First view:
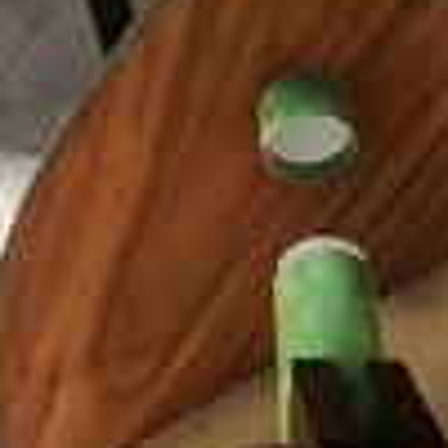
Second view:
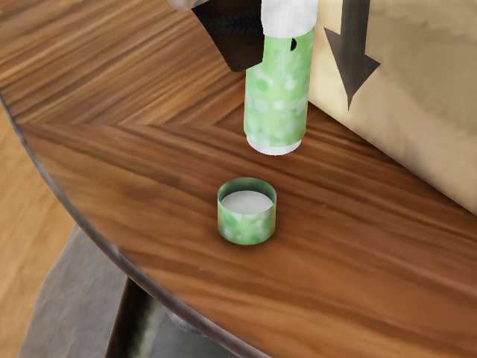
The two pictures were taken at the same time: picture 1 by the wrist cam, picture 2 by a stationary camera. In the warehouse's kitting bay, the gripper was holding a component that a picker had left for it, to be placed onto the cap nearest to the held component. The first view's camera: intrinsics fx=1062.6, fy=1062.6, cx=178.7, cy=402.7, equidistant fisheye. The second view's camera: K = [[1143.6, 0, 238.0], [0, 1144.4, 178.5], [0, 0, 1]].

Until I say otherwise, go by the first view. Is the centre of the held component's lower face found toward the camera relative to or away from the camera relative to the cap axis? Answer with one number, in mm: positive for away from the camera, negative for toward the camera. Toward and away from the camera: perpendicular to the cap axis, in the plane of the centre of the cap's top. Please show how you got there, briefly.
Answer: The first view: leading end at [321, 262], cap at [308, 133]
The second view: leading end at [273, 140], cap at [247, 207]
Let g be the gap along the axis, d the offset away from the first view's camera, and s the offset to the right in the first view
s ≈ -0.3 mm
In the first view it looks 23.6 mm out along the axis: 0.68 g + 0.73 d = 23.6
In the second view it looks 7.5 mm across the axis (right is positive): 1.0 d - 0.06 s = 7.5
Solving: g = 26.7 mm, d = 7.5 mm
=> 7.5
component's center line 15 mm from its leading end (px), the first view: [328, 328]
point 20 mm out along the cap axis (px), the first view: [317, 208]
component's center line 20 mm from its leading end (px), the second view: [276, 85]
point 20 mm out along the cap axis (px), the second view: [248, 157]
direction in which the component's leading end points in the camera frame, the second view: [-0.02, 0.76, 0.65]
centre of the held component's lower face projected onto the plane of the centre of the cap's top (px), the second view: [271, 207]
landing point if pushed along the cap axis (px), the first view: [309, 161]
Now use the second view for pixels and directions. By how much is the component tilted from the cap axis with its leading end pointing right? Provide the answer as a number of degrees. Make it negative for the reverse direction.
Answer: -1
